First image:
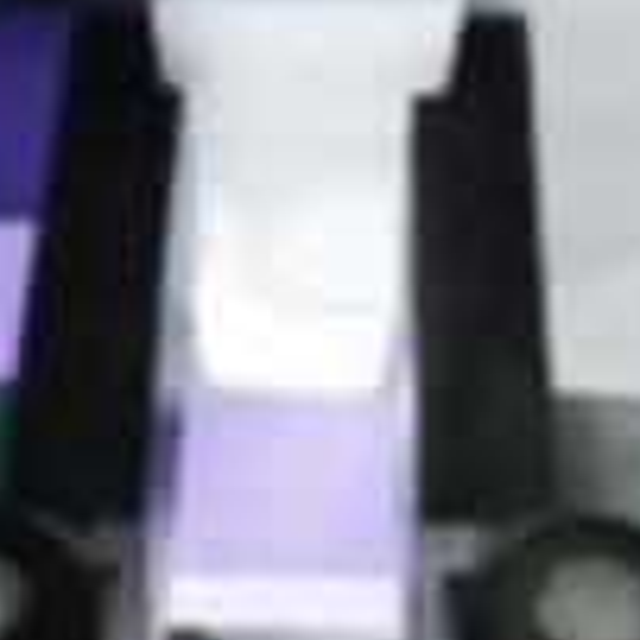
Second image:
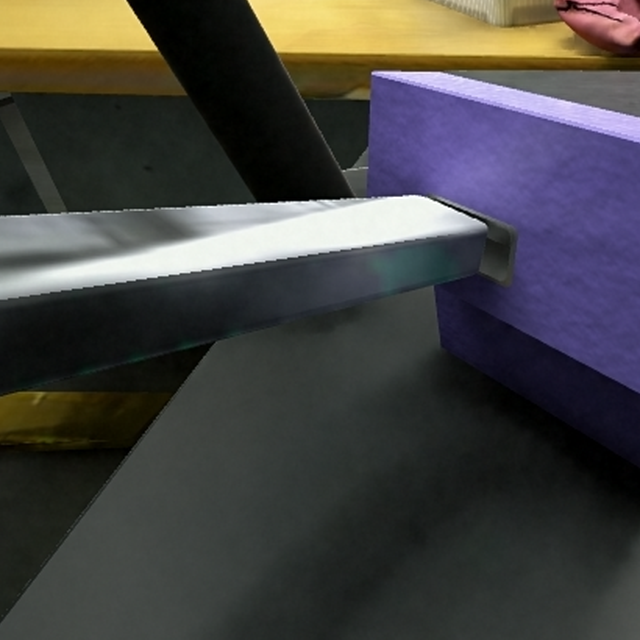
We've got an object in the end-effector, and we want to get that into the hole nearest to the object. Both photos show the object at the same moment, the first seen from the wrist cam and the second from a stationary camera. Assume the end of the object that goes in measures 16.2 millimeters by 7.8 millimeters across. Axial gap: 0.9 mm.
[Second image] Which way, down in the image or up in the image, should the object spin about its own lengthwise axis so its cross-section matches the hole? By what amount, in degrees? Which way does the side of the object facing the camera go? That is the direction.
0°
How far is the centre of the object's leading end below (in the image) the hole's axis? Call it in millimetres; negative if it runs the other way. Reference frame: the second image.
-1.7
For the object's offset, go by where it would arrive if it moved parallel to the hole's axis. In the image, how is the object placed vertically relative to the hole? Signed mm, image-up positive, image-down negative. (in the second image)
+1.7 mm
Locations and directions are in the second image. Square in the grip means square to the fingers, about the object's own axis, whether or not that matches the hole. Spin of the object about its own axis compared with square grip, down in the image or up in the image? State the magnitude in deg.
0°
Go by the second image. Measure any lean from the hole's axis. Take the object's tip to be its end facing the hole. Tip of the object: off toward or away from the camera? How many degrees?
Away, 6°
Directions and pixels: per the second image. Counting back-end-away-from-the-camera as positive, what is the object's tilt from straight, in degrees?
-6 degrees
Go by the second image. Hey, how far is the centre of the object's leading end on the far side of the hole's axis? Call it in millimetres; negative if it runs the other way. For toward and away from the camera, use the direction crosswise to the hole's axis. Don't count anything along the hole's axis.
1.7
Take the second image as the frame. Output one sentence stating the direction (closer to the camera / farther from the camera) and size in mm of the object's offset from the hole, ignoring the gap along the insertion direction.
The object is 1.7 mm farther from the camera.
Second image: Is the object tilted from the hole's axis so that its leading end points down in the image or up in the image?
down
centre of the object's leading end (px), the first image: [296, 343]
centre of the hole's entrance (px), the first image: [270, 340]
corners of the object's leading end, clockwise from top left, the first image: [213, 298], [383, 302], [380, 389], [209, 384]
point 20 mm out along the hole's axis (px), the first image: [278, 264]
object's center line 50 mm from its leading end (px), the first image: [304, 233]
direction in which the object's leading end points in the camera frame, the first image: [-0.09, 0.37, 0.92]
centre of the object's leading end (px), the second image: [451, 231]
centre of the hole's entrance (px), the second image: [466, 238]
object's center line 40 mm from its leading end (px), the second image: [164, 271]
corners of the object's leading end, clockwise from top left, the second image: [421, 193], [495, 223], [484, 272], [412, 239]
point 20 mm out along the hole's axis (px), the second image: [357, 276]
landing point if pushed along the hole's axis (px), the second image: [455, 230]
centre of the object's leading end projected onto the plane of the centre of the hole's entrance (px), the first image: [296, 346]
